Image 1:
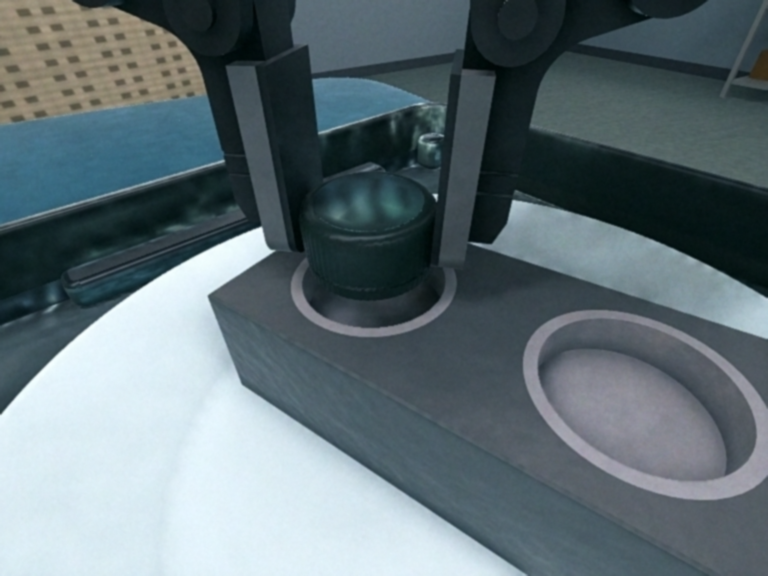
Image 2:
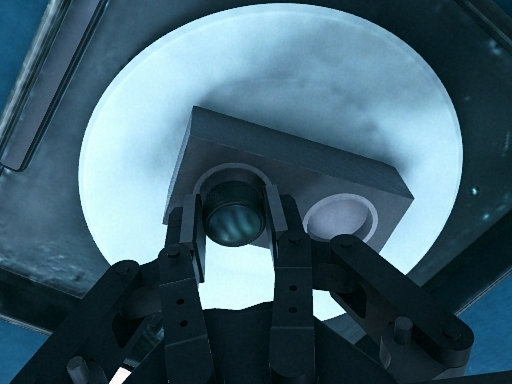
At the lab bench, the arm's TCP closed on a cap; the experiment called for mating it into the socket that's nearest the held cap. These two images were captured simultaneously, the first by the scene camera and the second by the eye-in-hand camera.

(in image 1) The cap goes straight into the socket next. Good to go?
Not yet. Tilt the cap's back end 3 degrees away from the viewer, pivoting on its leading end. Then push it straight in.
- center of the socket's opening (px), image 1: (373, 277)
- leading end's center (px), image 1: (371, 258)
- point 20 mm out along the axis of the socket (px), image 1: (370, 202)
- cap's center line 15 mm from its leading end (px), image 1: (368, 202)
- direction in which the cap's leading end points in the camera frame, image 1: [0.01, 0.74, 0.68]
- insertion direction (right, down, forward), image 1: [0.02, 0.77, 0.64]
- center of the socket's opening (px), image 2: (233, 197)
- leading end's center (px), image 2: (233, 204)
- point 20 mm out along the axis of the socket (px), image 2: (234, 222)
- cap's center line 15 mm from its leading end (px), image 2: (234, 224)
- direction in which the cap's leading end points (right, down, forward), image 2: [-0.09, -0.59, 0.80]
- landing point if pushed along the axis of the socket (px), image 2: (232, 198)
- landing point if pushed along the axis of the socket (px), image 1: (372, 277)
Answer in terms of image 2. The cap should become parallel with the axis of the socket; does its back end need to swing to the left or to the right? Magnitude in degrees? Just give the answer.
left, 1 degree
